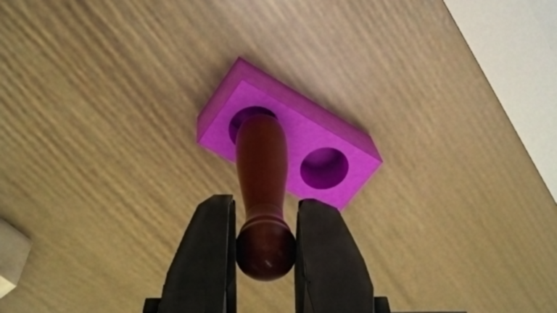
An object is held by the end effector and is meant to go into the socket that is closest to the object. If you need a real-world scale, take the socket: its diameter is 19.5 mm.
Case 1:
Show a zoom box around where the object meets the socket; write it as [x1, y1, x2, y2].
[150, 30, 380, 260]
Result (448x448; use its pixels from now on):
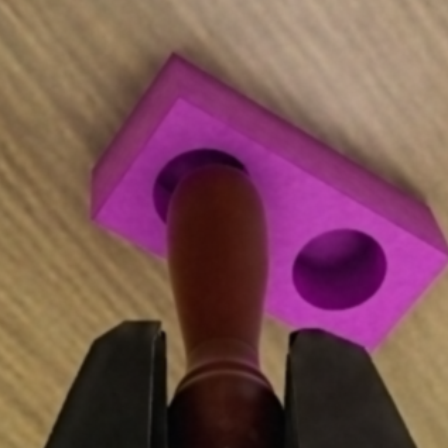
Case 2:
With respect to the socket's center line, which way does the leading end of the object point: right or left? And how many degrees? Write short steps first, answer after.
Leading end at (216, 198)
50 mm back along its center line: (223, 370)
If it were straight, that would be at (241, 348)
The difference has a component of 22.2 px left
At about 6.4 px/mm, that's 22.2 / 6.4 = 3.5 mm
Its back end leans asin(3.5 / 50) = 4° that way, so its leading end points right
Final answer: Right, 4 degrees
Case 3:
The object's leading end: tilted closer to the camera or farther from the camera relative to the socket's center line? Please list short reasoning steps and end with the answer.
Leading end at (216, 198)
50 mm back along its center line: (223, 370)
If it were straight, that would be at (241, 348)
The difference has a component of 19.1 px farther from the camera
At about 5.19 px/mm, that's 19.1 / 5.19 = 3.7 mm
Its back end leans asin(3.7 / 50) = 4° that way, so its leading end points closer to the camera
Final answer: Closer
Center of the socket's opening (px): (203, 194)
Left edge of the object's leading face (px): (172, 204)
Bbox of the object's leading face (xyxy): [172, 161, 259, 235]
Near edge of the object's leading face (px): (209, 161)
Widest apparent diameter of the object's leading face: 88 px
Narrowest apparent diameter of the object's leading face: 73 px
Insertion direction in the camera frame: [-0.10, -0.50, 0.86]
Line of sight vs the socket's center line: 28 degrees
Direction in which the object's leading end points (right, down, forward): [-0.05, -0.57, 0.82]
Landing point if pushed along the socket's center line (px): (215, 194)
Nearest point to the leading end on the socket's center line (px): (204, 199)
